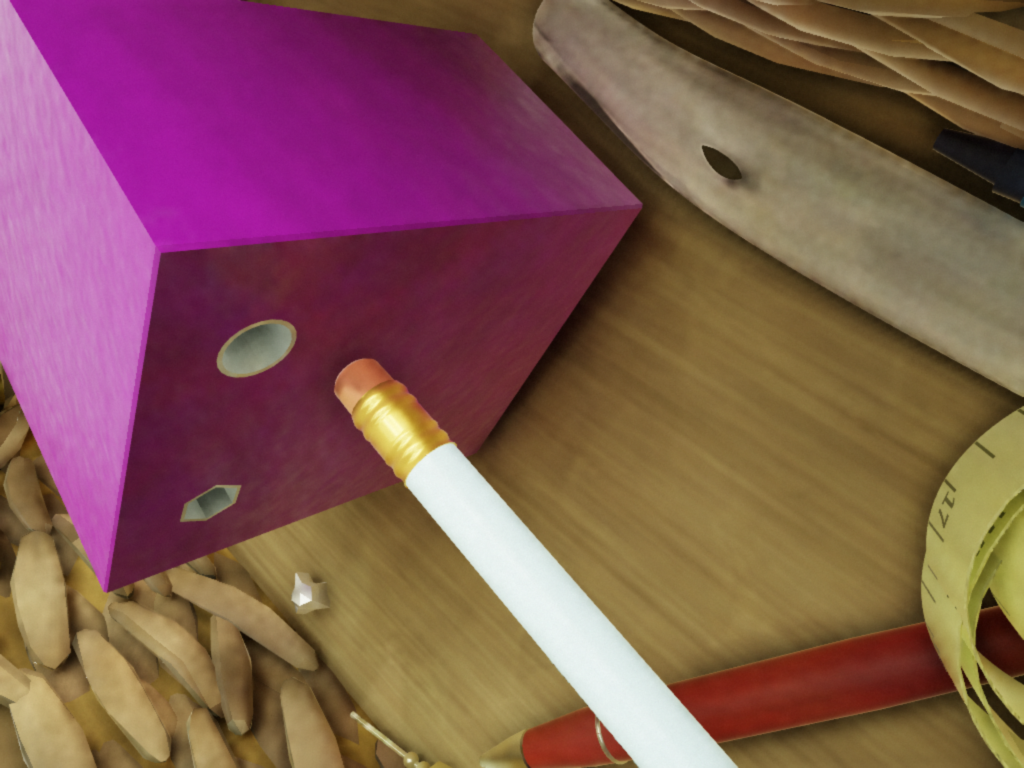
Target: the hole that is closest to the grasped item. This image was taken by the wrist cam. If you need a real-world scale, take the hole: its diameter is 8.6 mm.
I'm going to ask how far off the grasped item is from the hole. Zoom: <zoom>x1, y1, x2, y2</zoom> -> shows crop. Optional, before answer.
<zoom>120, 170, 530, 580</zoom>
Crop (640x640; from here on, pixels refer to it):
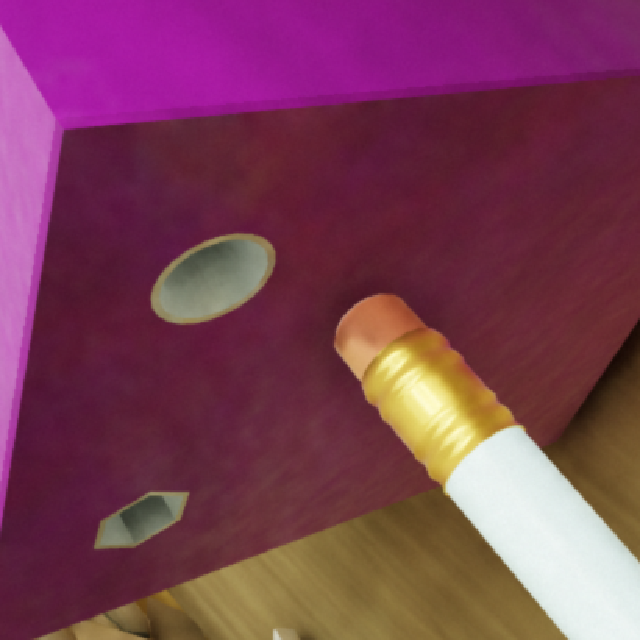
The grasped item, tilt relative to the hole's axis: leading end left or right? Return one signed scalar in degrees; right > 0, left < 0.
-5.6
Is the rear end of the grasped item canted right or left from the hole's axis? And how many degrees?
5.6° right
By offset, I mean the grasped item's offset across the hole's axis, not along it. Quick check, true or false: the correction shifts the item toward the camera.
True
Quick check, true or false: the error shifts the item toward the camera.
False
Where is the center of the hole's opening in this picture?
[215, 279]
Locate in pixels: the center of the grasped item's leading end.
[363, 318]
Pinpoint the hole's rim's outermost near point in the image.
[194, 252]
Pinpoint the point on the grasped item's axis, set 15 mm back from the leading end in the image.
[477, 451]
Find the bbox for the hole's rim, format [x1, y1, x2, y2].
[159, 239, 267, 318]
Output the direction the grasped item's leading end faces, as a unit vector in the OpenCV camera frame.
[-0.65, -0.68, 0.33]
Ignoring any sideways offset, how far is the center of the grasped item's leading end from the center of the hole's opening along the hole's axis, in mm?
6.2 mm
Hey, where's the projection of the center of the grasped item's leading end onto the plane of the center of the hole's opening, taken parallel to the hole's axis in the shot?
[326, 263]
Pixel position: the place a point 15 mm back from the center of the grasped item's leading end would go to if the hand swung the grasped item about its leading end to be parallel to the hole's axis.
[461, 463]
